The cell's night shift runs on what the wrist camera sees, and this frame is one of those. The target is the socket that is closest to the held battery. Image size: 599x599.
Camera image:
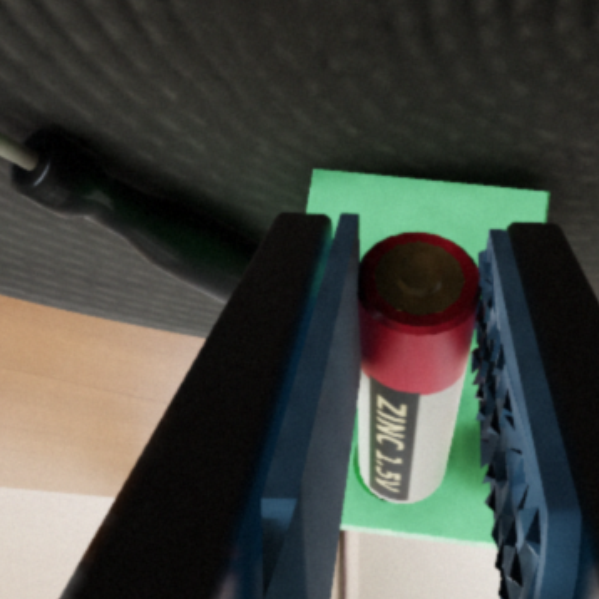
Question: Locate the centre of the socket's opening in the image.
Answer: (394, 460)
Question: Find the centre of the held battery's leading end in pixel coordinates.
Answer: (402, 466)
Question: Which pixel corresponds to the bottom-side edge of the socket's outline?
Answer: (394, 502)
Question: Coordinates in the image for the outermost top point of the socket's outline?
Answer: (394, 418)
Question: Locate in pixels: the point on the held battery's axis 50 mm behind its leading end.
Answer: (419, 274)
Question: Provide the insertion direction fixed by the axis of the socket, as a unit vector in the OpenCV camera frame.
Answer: [0.06, 0.14, 0.99]
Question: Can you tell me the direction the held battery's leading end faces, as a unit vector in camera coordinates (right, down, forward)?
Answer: [-0.09, 0.43, 0.90]
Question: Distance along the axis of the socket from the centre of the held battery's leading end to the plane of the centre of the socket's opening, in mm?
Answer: Unclear when looking along the axis: probably 0 to 12 mm. A look from the side would help.
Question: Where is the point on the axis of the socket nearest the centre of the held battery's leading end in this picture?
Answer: (387, 451)
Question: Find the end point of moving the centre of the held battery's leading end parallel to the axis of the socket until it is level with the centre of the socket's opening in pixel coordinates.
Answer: (408, 473)
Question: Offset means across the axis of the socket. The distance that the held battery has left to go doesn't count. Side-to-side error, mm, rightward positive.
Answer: 2.5 mm
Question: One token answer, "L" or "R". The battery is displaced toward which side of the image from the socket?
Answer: R
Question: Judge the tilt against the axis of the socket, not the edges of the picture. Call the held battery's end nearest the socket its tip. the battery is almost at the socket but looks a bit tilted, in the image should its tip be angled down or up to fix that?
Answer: its tip should be angled up.
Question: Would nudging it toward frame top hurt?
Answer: No
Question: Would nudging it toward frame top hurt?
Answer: No
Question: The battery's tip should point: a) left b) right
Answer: b
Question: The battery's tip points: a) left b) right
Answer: a
